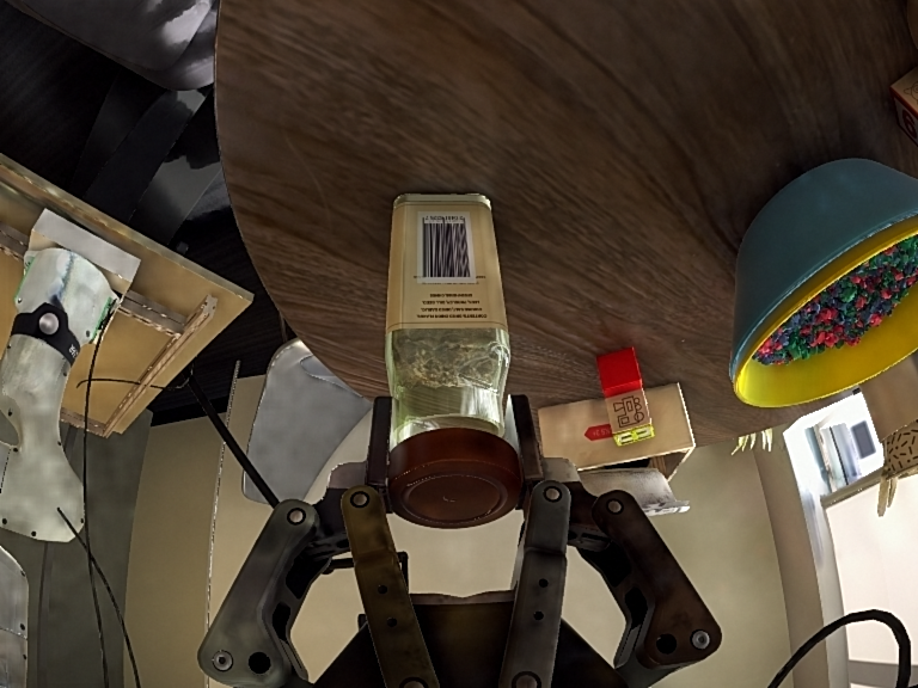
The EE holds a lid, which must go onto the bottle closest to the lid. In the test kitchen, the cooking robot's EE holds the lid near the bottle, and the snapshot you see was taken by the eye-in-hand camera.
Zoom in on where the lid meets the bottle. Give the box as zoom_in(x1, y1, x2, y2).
zoom_in(340, 340, 580, 580)
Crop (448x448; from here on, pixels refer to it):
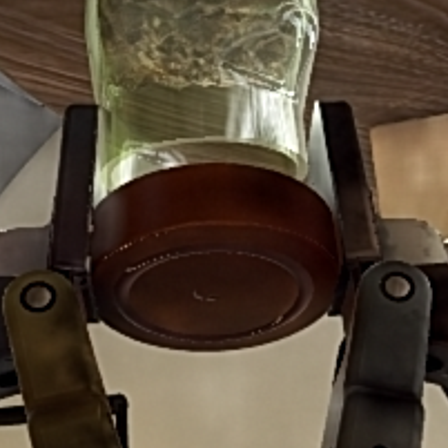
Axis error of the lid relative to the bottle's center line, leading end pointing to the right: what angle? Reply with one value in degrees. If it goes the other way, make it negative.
0
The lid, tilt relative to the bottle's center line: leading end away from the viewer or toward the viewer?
away
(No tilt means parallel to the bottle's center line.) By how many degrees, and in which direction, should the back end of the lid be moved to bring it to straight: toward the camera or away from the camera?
18°, away from the camera
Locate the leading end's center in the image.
x=210, y=239
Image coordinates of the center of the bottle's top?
x=204, y=177
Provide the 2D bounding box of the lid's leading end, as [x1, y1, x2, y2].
[85, 162, 334, 300]
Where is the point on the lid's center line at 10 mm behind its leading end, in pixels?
x=213, y=286
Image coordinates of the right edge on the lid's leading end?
x=335, y=231
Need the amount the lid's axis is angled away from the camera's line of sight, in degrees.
56°
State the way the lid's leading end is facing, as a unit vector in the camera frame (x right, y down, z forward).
[-0.05, -0.65, 0.76]
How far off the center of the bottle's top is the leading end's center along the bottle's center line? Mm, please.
12 mm
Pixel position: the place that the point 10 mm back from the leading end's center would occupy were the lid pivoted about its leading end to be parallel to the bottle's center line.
x=213, y=293
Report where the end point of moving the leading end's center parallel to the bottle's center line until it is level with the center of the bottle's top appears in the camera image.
x=207, y=177
